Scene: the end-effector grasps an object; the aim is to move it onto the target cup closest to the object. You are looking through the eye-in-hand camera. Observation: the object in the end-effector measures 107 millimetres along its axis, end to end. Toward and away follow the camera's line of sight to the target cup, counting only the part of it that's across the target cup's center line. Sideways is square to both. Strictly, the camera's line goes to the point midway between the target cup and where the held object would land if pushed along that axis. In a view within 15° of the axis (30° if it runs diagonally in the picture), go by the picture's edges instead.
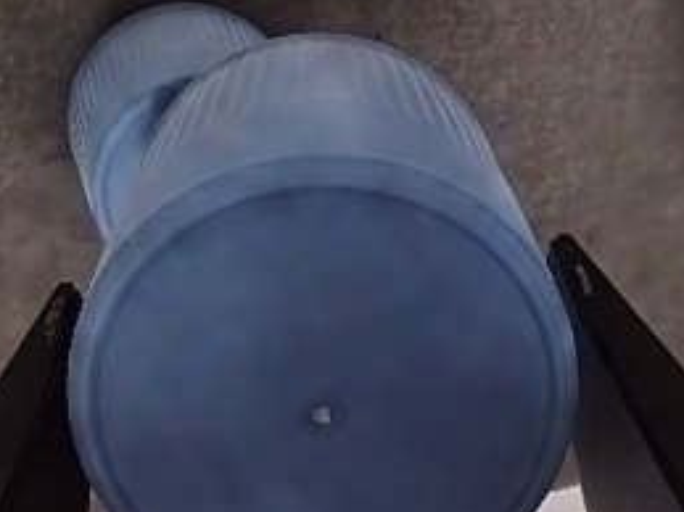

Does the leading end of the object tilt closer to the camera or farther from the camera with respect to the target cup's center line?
Farther
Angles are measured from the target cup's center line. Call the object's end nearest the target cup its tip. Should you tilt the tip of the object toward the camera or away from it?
toward
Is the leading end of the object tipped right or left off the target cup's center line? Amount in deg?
Right, 8.2 deg
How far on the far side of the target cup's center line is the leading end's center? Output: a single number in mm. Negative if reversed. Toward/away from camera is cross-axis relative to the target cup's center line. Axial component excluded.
14.1
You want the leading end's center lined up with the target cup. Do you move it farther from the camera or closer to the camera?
Closer
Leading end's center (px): (318, 219)
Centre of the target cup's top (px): (207, 191)
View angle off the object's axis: 11.7 deg
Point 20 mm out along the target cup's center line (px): (215, 213)
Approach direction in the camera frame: [-0.17, -0.12, 0.98]
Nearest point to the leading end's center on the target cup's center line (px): (213, 208)
